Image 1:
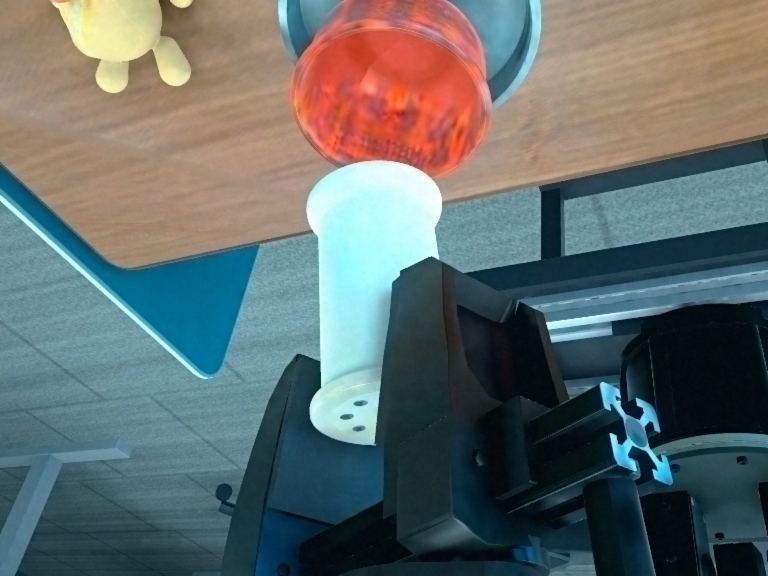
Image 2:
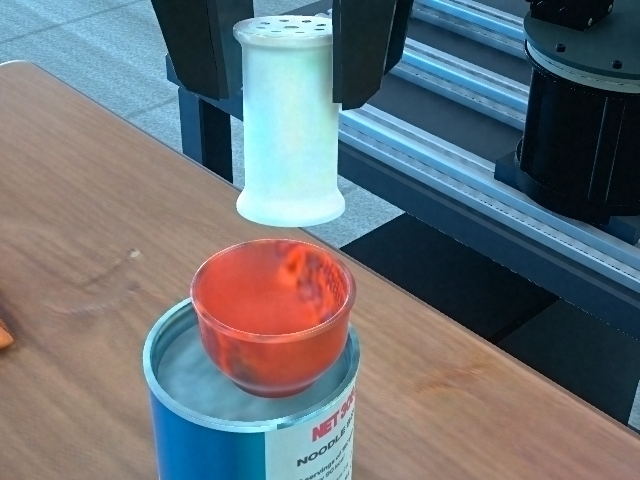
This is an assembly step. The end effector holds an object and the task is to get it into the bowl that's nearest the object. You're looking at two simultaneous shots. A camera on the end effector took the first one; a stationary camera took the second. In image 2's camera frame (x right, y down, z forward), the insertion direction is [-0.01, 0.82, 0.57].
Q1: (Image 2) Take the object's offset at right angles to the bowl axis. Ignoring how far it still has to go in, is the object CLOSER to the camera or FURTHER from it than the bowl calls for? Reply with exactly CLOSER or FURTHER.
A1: FURTHER
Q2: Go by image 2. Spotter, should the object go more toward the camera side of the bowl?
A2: Yes
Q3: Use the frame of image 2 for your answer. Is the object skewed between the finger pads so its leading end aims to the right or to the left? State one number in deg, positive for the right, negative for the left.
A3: -1
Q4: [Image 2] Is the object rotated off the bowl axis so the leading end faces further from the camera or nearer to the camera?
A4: nearer
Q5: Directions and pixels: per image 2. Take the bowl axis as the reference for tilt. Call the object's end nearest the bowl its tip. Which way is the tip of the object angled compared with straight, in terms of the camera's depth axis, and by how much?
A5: Toward the camera, 12°
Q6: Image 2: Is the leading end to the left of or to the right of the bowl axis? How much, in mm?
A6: 5.1 mm right
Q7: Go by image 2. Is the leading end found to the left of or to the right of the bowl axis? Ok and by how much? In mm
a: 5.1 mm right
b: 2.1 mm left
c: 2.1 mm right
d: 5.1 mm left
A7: a
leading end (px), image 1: [374, 206]
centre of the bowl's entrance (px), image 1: [389, 113]
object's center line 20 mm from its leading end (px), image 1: [380, 282]
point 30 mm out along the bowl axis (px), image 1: [370, 205]
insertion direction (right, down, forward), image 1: [0.13, -0.79, 0.60]
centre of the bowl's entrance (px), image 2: [273, 285]
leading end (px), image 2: [291, 207]
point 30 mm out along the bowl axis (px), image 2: [272, 195]
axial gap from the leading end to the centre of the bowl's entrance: 25.2 mm
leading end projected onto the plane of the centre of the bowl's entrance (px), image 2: [291, 281]
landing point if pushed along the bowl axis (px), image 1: [389, 130]
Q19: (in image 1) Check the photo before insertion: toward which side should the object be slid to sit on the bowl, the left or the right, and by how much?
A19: The left, 0.8 mm
